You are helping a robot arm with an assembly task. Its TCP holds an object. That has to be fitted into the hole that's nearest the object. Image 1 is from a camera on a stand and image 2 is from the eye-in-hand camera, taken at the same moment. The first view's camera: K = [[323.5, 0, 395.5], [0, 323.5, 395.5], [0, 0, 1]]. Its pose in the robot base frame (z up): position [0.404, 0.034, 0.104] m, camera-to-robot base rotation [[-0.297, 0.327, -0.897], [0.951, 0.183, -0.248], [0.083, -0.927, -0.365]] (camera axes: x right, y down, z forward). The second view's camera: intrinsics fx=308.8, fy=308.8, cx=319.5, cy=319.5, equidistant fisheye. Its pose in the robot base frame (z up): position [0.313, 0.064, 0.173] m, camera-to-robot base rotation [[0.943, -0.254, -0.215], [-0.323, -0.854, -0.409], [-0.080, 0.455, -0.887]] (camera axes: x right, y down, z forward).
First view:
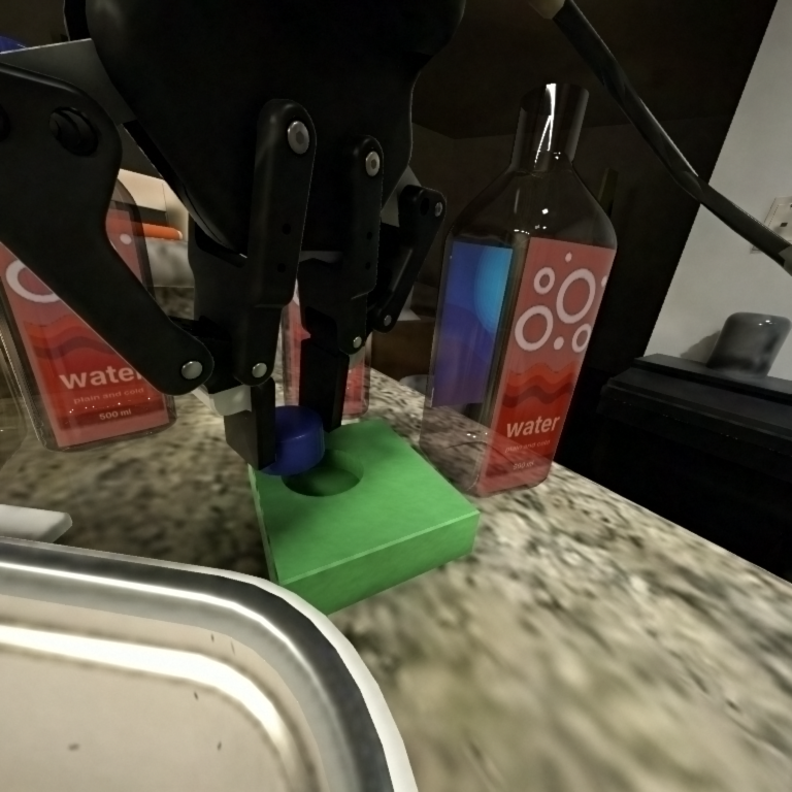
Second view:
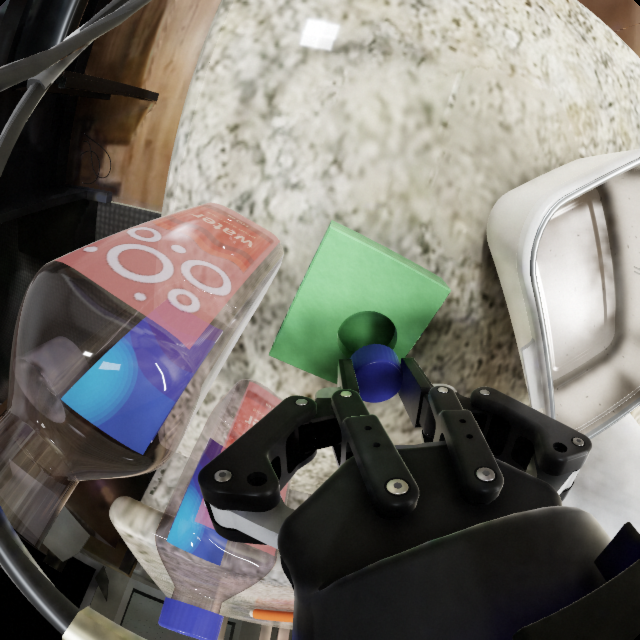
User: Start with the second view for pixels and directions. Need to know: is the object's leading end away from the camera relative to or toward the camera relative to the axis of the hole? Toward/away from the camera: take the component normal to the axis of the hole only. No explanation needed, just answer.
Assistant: Away
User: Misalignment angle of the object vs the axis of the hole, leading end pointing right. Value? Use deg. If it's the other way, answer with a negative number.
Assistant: -4
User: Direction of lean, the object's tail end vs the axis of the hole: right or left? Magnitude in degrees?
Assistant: 4° right
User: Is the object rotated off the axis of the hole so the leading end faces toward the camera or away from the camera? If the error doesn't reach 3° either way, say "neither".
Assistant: neither
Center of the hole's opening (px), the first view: (323, 470)
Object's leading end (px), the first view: (288, 452)
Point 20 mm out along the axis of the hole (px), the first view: (323, 428)
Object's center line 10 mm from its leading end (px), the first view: (287, 433)
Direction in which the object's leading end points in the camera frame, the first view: [-0.06, 0.90, 0.43]
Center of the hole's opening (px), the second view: (367, 338)
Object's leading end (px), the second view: (373, 366)
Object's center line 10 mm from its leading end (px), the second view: (375, 376)
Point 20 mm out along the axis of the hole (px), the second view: (369, 358)
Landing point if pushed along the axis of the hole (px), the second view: (373, 363)
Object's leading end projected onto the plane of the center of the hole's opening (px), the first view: (289, 459)
